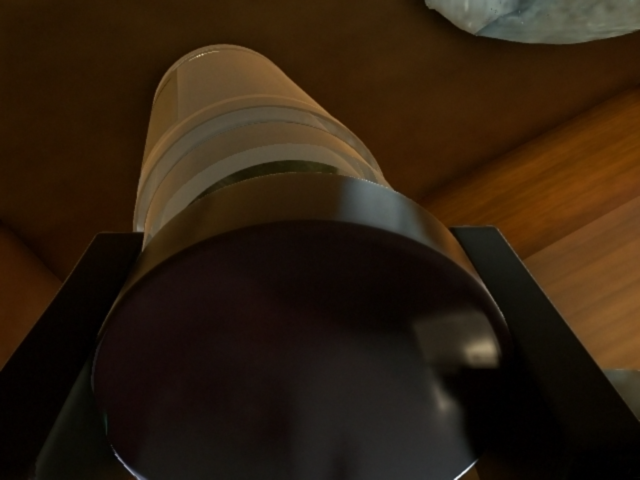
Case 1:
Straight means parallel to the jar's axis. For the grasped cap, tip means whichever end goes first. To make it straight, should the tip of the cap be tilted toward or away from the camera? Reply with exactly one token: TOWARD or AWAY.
TOWARD
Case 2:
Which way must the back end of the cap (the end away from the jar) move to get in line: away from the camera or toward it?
Away from the camera
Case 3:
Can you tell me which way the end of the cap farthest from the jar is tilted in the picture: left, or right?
Left
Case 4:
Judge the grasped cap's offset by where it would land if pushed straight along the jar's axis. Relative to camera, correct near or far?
Near
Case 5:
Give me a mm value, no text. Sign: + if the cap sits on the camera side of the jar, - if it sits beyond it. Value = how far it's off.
-3
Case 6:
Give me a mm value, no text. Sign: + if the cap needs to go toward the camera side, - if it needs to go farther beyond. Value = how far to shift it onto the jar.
3
